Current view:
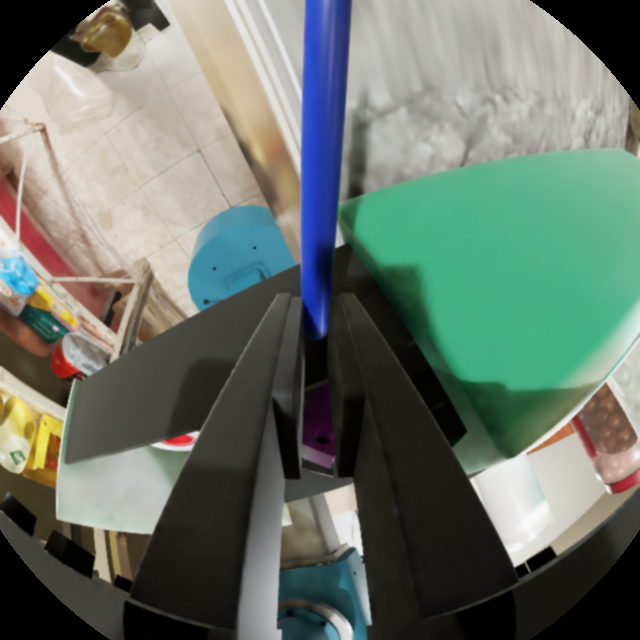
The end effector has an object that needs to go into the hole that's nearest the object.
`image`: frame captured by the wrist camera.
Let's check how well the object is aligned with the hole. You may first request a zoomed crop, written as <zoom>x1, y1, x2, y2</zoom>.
<zoom>170, 200, 460, 490</zoom>
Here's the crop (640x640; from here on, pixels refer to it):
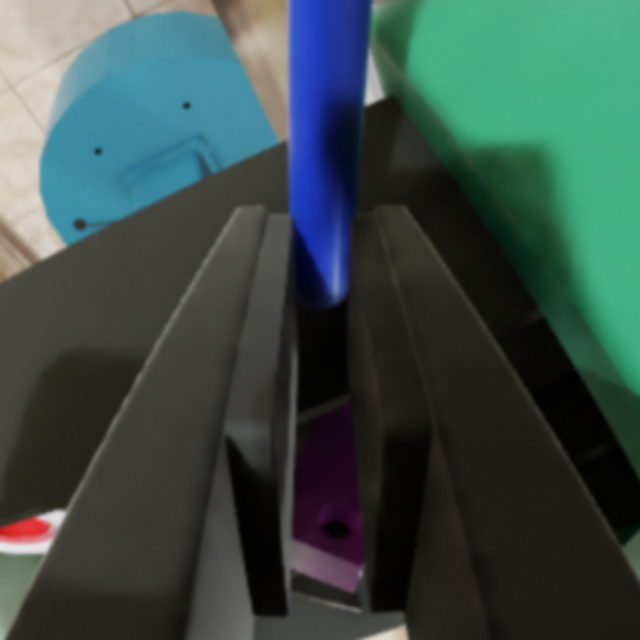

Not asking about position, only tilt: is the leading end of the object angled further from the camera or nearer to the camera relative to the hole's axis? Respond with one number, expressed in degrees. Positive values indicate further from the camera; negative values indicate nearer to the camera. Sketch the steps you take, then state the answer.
Leading end at (319, 294)
30 mm back along its center line: (326, 108)
If it were straight, that would be at (326, 109)
The difference has a component of 0.8 px further from the camera
At about 4.75 px/mm, that's 0.8 / 4.75 = 0.2 mm
Its tail end leans asin(0.2 / 30) = 0° that way
Final answer: 0

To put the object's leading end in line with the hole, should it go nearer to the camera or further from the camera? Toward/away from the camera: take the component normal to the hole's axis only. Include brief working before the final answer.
Leading end at (319, 294), hole at (337, 519)
Gap along the axis ≈ 87.9 mm
Pushed straight in, it lands at (312, 510)
Its miss has a component of 7.4 px further from the camera
Scale that way ≈ 3.45 px/mm
Offset = 7.4 / 3.45 = 2.1 mm
Final answer: Nearer

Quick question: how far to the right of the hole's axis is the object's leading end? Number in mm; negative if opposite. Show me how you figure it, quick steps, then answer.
Leading end at (319, 294), hole at (337, 519)
Gap along the axis ≈ 87.9 mm
Pushed straight in, it lands at (312, 510)
Its miss has a component of 25.7 px to the left
Scale that way ≈ 3.77 px/mm
Offset = 25.7 / 3.77 = 6.8 mm
Final answer: -6.8

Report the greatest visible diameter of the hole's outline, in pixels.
40 px

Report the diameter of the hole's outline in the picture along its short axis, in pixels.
36 px

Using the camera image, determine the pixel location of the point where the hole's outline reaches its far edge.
(339, 501)

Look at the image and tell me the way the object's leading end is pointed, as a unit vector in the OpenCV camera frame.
[-0.04, 0.70, 0.72]

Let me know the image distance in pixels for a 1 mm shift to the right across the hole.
3.8

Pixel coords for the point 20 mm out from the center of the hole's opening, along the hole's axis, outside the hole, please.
(341, 492)

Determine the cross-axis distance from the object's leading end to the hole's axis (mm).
7.1 mm
